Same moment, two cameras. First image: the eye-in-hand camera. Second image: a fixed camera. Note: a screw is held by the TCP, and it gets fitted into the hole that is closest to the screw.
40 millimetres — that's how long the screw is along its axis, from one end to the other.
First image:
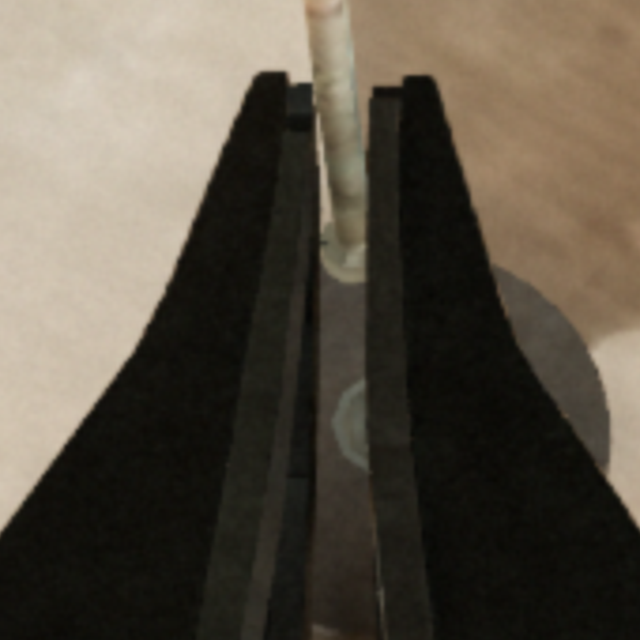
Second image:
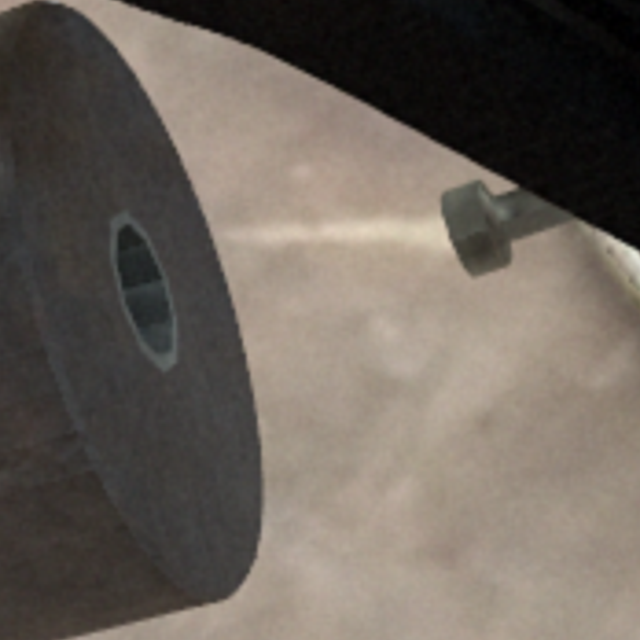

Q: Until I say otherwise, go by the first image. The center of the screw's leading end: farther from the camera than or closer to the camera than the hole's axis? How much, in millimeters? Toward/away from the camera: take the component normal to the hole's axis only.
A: Farther, 6.0 mm

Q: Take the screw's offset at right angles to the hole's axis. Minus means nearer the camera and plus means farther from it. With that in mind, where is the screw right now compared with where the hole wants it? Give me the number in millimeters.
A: +6.0 mm

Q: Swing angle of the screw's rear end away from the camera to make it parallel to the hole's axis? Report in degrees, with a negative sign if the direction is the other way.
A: 2

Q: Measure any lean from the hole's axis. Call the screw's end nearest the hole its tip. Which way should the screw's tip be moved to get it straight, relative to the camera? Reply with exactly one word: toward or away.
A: toward

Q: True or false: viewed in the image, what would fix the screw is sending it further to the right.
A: True

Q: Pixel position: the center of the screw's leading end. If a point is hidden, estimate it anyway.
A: (355, 255)

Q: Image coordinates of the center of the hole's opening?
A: (392, 422)

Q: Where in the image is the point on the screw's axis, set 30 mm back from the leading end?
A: (331, 59)

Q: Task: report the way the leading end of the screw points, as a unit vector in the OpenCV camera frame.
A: [0.03, 0.67, 0.74]

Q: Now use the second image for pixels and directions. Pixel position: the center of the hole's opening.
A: (144, 290)

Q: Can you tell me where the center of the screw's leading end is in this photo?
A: (456, 235)

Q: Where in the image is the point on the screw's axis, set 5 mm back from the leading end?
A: (524, 211)

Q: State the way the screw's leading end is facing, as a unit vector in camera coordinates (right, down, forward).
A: [-0.86, 0.35, 0.37]

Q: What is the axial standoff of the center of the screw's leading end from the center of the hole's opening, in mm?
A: 21.0 mm

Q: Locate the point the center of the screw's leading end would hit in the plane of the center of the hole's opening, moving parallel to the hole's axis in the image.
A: (178, 317)

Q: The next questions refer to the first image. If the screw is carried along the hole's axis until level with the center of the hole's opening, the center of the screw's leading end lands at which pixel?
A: (364, 371)
